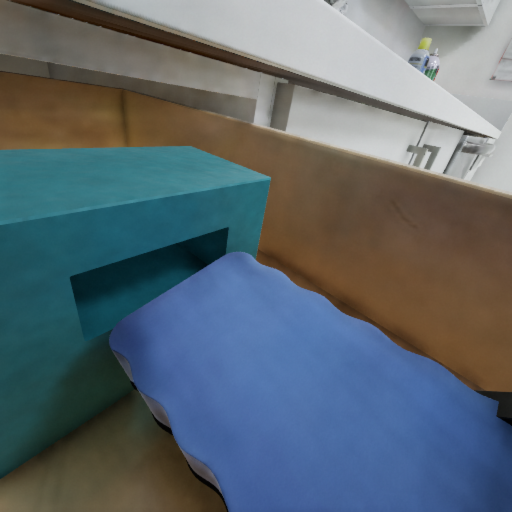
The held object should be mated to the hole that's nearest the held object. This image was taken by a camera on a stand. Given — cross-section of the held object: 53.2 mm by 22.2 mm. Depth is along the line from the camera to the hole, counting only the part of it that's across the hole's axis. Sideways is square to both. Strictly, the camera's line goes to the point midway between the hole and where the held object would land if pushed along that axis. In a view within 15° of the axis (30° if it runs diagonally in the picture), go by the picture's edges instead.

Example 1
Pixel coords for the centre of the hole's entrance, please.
(167,276)
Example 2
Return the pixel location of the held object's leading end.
(183,304)
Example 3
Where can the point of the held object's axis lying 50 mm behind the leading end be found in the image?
(301,408)
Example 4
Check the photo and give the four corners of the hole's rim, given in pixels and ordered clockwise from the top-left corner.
(67,277), (228,226), (223,276), (85,342)
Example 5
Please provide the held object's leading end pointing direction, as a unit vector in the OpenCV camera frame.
[-0.74, -0.43, 0.52]
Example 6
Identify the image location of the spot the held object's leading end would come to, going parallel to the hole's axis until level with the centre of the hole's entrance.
(171,293)
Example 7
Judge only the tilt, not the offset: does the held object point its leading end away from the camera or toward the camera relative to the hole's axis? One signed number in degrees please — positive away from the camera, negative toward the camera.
+1
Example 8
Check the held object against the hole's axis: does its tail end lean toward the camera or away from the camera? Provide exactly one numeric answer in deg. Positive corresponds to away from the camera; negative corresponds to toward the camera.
-1
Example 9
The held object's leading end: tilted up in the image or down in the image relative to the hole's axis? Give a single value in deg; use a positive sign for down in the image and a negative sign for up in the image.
+1
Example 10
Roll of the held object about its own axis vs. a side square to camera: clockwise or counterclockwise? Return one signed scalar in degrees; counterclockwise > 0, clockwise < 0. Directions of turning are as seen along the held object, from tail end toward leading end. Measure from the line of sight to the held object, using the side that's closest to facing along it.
-21
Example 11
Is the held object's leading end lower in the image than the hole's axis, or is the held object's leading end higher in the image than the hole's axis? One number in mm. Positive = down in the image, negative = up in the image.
+3
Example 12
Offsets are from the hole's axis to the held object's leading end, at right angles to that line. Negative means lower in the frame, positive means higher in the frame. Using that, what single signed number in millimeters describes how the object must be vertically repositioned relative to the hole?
+3 mm
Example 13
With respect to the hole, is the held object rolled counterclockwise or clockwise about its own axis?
Counterclockwise
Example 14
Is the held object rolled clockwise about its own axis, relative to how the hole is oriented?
No
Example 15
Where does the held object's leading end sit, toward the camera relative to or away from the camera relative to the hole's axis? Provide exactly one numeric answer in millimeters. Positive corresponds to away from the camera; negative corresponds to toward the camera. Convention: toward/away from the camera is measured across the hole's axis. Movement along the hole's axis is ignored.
+8
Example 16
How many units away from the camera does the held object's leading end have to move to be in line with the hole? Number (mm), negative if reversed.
-8
